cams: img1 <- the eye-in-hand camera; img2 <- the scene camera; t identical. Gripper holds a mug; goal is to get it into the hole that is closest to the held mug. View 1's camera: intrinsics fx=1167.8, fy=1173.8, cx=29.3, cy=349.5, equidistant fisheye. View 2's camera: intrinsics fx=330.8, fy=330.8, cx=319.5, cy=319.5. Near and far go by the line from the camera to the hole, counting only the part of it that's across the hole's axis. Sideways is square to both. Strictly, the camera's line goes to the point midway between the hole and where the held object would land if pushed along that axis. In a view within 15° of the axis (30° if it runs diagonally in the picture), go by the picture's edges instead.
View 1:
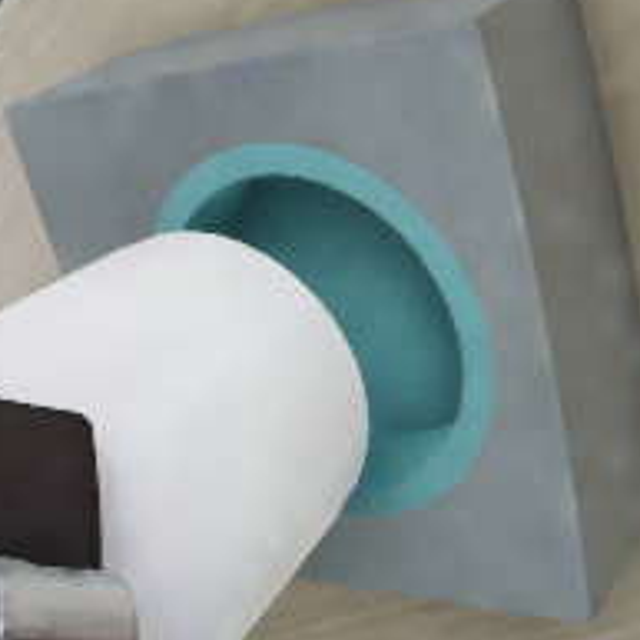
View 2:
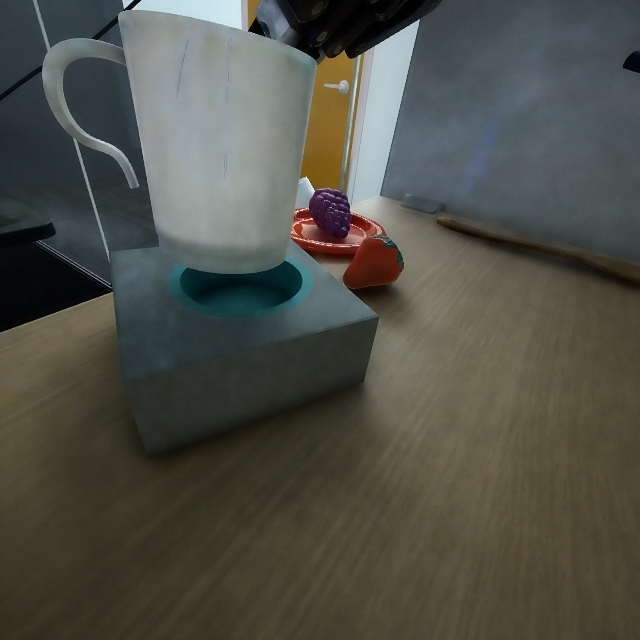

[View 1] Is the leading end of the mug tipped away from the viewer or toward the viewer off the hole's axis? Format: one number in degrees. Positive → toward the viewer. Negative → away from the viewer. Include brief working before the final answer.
If it were straight, the mug would be seen about 48° from end-on
It's seen about 43° from end-on
Its rear end leans 48 - 43 = 5° toward the viewer, so its leading end points away from the viewer
So: -5

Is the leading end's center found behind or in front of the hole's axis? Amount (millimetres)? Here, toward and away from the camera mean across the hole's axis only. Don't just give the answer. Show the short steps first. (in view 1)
View 1: leading end at (219, 390), hole at (307, 341)
View 2: leading end at (226, 248), hole at (243, 277)
Let g be the gap along the axis, d the offset away from view 1's camera, and s the offset downward in view 1
s ≈ -3.8 mm
In view 1 it looks 18.9 mm out along the axis: 0.69 g + 0.72 d + 0.01 s = 18.9
In view 2 it looks 15.1 mm out along the axis: 0.88 g - 0.36 d - 0.31 s = 15.1
Solving: g = 19.1 mm, d = 8.0 mm
So: 8.0 mm behind

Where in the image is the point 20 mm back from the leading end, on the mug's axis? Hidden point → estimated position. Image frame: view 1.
(161, 441)

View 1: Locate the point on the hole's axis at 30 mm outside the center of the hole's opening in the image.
(220, 417)

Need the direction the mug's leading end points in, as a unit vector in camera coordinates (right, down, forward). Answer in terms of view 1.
[0.63, -0.43, 0.65]

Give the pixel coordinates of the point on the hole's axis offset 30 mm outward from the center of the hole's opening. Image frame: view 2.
(241, 225)

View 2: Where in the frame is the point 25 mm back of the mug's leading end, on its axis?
(226, 198)

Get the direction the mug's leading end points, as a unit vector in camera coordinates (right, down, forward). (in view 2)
[-0.16, 0.85, 0.51]

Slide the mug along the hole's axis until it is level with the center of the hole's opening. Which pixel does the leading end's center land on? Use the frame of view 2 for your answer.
(228, 280)

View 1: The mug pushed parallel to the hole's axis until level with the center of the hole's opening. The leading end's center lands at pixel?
(273, 345)
